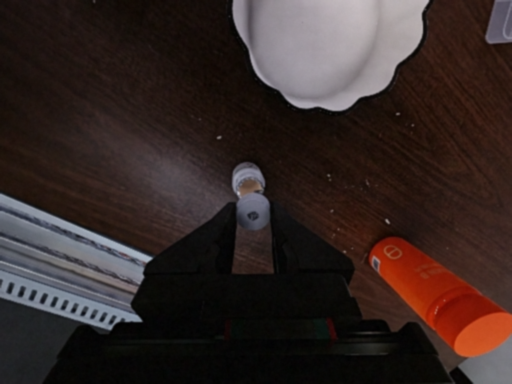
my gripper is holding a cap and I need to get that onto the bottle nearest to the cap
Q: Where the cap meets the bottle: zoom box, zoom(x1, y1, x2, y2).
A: zoom(210, 170, 310, 270)
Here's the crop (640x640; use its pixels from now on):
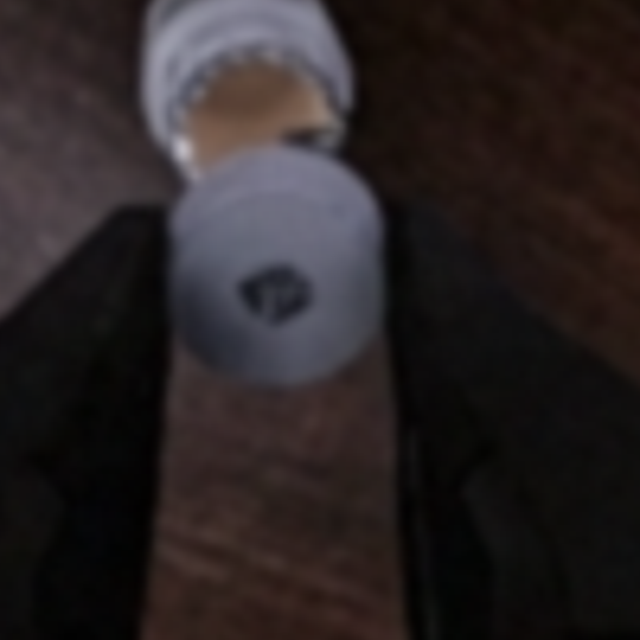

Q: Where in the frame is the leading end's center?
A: (277, 243)

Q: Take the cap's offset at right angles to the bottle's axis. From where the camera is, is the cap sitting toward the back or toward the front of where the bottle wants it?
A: back

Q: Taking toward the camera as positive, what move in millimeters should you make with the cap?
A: 10.0 mm

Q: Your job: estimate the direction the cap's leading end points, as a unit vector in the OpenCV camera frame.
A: [0.00, -0.40, 0.92]

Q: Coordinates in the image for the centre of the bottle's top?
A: (257, 132)

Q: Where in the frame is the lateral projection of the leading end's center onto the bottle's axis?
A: (264, 166)

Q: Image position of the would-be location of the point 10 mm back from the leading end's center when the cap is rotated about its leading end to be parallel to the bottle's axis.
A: (285, 279)

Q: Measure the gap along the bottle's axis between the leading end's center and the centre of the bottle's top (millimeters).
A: 12.0

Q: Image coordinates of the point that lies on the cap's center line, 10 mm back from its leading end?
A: (276, 285)
